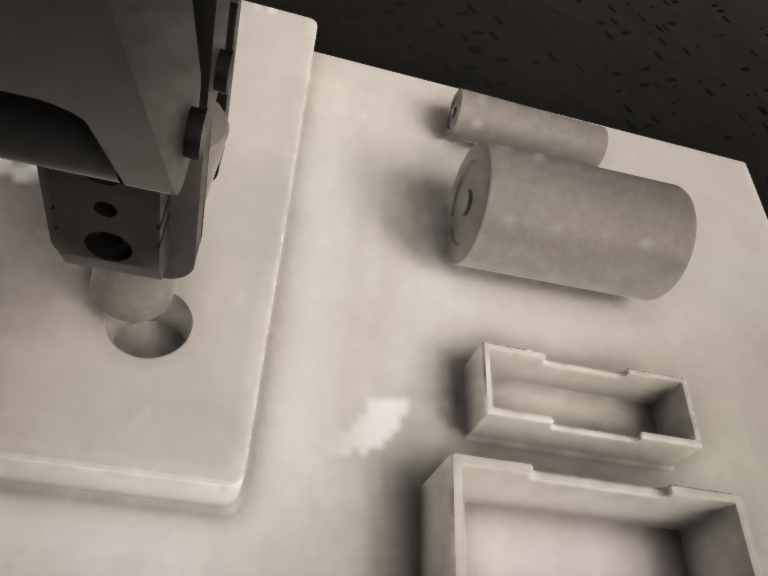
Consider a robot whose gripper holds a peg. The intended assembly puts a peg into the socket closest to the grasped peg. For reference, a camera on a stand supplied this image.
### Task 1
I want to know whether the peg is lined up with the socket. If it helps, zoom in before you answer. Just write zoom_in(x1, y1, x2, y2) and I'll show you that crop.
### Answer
zoom_in(30, 190, 230, 390)
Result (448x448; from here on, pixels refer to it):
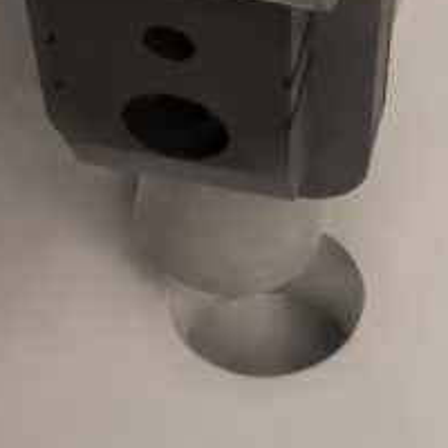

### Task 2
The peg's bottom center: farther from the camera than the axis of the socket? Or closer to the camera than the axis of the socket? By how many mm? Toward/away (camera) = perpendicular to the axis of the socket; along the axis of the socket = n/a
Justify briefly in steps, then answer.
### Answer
Bottom at (229, 222), socket at (267, 293)
Gap along the axis ≈ 2.1 mm
Pushed straight in, it lands at (229, 235)
Its miss has a component of 59.0 px farther from the camera
Scale that way ≈ 9.15 px/mm
Offset = 59.0 / 9.15 = 6.4 mm
Answer: farther, 6.4 mm

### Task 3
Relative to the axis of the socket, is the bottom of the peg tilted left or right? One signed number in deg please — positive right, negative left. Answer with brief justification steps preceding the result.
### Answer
Bottom at (229, 222)
10 mm back along its center line: (245, 160)
If it were straight, that would be at (226, 157)
The difference has a component of 18.3 px right
At about 12.27 px/mm, that's 18.3 / 12.27 = 1.5 mm
Its top leans asin(1.5 / 10) = 9° that way, so its bottom points left
Answer: -9

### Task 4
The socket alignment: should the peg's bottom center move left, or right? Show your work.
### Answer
Bottom at (229, 222), socket at (267, 293)
Gap along the axis ≈ 2.1 mm
Pushed straight in, it lands at (229, 235)
Its miss has a component of 37.1 px left
Scale that way ≈ 11.54 px/mm
Offset = 37.1 / 11.54 = 3.2 mm
Answer: right

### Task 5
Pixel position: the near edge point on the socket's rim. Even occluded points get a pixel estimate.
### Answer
(270, 375)

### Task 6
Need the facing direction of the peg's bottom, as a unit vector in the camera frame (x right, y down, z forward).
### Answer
[-0.41, 0.54, 0.74]

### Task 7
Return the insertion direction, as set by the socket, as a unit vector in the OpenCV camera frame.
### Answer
[-0.27, 0.56, 0.78]

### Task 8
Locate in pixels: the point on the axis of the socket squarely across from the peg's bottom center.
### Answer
(267, 281)

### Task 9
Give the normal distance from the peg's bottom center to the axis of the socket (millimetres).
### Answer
7.2 mm
